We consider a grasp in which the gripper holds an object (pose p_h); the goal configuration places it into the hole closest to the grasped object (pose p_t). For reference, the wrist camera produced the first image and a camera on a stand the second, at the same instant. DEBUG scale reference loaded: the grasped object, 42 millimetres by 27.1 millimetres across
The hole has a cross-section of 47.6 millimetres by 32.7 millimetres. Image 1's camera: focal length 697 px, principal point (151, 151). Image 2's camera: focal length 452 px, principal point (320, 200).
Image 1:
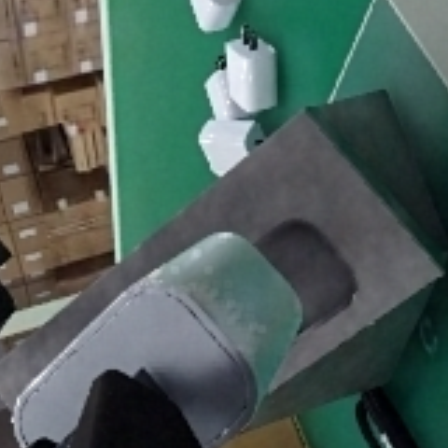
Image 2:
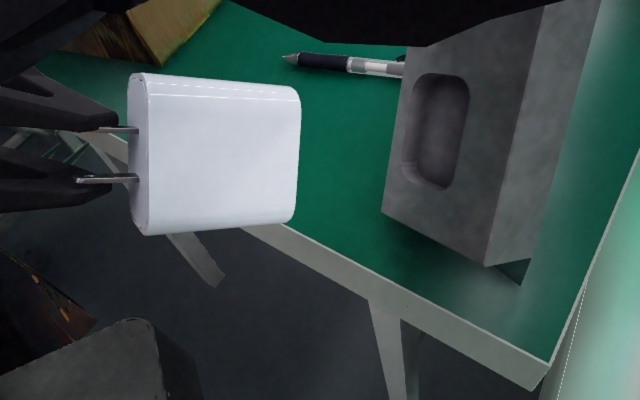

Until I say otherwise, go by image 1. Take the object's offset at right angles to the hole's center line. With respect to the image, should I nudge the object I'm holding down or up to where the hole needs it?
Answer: down
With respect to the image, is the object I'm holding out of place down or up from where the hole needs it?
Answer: up
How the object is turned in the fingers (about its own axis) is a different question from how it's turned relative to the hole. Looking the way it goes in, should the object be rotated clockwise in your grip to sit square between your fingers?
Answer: Yes
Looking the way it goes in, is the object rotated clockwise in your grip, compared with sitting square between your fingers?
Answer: No
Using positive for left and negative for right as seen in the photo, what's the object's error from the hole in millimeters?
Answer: +2.3 mm
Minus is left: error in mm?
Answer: -2.3 mm
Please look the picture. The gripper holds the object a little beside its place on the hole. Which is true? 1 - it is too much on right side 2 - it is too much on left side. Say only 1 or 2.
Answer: 2
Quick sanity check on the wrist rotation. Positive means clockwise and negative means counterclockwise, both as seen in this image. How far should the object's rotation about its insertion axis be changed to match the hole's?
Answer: 5°
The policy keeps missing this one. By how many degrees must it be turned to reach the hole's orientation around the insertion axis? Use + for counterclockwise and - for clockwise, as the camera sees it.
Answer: -5°
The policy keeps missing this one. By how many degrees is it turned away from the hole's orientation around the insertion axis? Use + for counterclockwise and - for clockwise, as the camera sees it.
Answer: 5°
